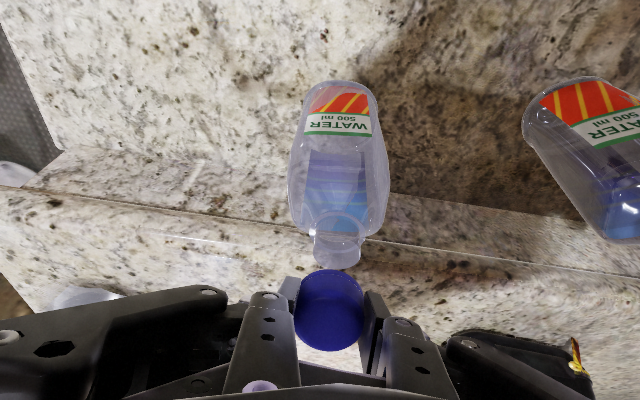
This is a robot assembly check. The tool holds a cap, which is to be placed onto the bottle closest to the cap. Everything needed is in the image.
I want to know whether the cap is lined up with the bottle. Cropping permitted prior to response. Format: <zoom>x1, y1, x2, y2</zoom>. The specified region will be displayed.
<zoom>240, 180, 410, 350</zoom>
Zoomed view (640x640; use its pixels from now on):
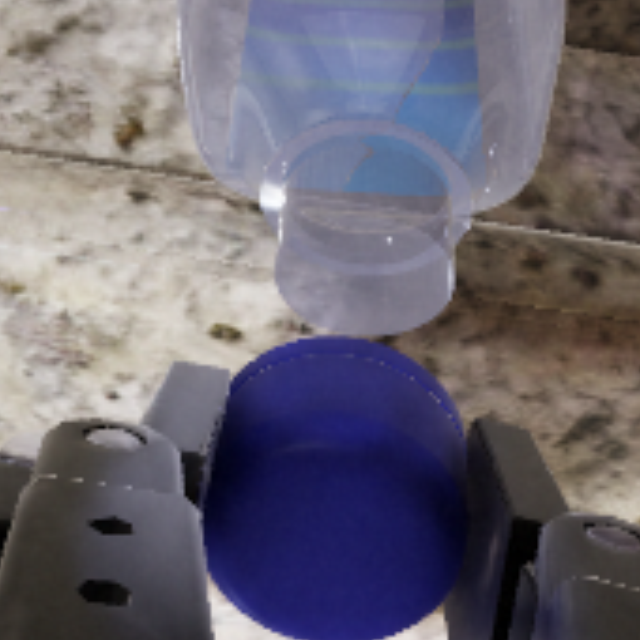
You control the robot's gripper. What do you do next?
Swing the cap's back end 21.1° farther from the camera, pivoting on its leading end. Shift the cap 2.5 mm right and 2.4 mm farther from the camera. Then guide it straight on.
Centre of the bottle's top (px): [363, 279]
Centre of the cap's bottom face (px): [337, 444]
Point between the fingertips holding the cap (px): [332, 475]
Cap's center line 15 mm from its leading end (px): [329, 528]
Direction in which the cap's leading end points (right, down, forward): [0.09, -0.33, 0.94]
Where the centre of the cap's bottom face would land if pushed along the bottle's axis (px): [346, 266]
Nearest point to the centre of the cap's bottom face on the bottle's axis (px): [357, 456]
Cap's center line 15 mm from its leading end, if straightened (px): [332, 562]
